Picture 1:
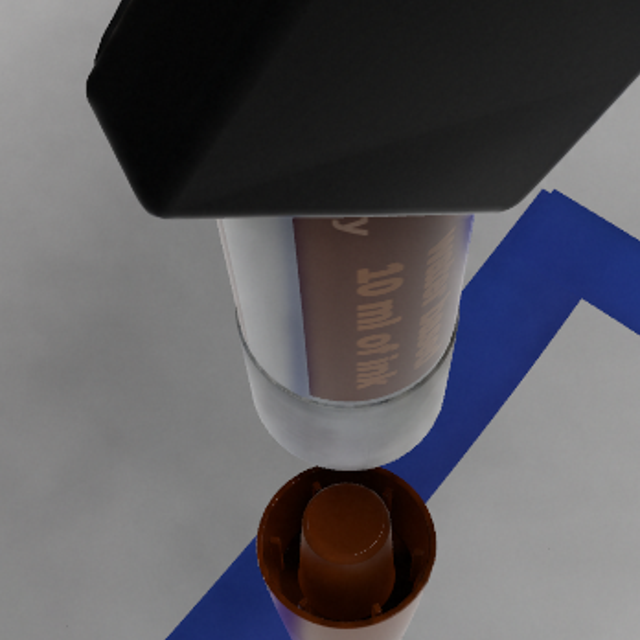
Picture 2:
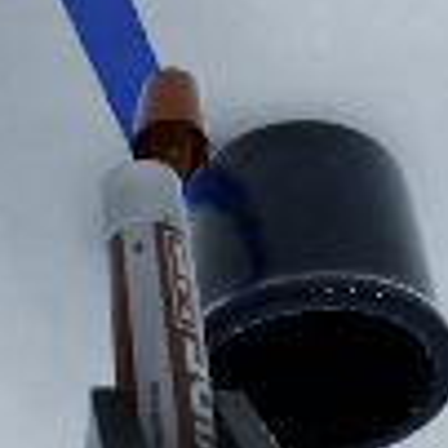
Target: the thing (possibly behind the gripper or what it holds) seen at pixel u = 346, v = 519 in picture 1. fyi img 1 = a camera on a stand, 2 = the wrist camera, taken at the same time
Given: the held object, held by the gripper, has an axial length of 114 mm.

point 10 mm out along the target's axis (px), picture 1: (345, 475)
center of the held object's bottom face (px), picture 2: (139, 188)
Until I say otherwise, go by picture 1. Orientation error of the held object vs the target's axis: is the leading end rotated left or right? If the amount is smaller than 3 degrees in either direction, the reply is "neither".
neither
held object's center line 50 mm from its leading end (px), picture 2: (163, 389)
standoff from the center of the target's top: 13.2 mm
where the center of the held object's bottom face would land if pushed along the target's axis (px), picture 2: (141, 148)
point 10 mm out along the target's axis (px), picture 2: (169, 195)
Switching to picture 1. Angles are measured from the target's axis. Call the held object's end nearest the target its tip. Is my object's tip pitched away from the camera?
Yes.
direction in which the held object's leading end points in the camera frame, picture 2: [0.02, -0.77, 0.64]
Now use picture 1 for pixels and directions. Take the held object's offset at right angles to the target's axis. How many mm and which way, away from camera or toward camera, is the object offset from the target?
8.2 mm away from the camera.
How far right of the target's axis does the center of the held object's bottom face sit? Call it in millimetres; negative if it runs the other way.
0.4
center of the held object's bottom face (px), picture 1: (348, 379)
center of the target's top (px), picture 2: (170, 165)
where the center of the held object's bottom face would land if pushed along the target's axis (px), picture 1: (349, 445)
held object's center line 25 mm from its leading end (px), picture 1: (346, 250)
